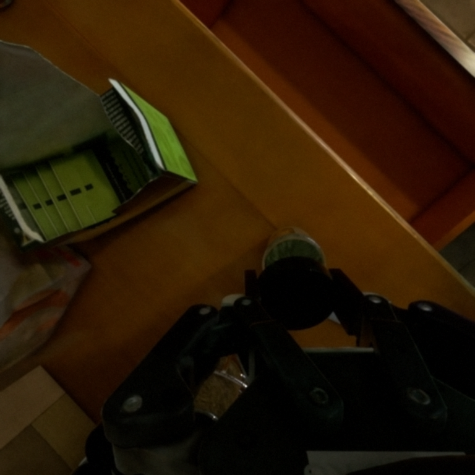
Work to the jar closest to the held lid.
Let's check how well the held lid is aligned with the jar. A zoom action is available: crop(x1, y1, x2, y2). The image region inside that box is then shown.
crop(240, 190, 370, 320)
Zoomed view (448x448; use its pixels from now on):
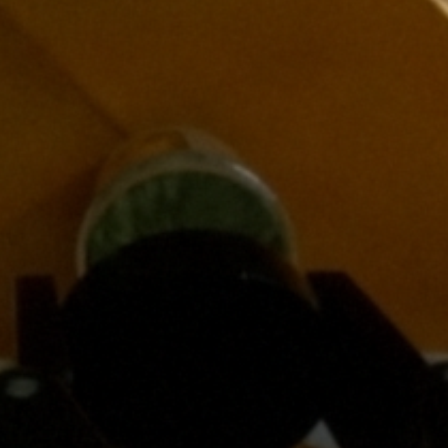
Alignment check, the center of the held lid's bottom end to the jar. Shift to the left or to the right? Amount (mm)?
Right, 1.2 mm
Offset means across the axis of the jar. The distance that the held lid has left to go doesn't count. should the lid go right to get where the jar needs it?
yes
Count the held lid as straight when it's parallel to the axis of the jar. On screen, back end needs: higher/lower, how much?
Higher, 22°
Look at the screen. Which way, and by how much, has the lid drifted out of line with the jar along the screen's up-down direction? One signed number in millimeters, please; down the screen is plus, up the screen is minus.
+8.3 mm
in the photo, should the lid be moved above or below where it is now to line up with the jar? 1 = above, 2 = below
1
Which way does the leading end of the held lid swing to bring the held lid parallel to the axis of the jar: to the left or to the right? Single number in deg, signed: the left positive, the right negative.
-8
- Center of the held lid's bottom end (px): (184, 338)
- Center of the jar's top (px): (186, 263)
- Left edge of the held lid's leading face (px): (52, 344)
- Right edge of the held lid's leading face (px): (317, 333)
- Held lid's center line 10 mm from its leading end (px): (194, 378)
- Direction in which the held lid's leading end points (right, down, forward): [0.01, -0.48, 0.88]
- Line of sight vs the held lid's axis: 40 deg
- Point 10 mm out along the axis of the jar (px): (189, 275)
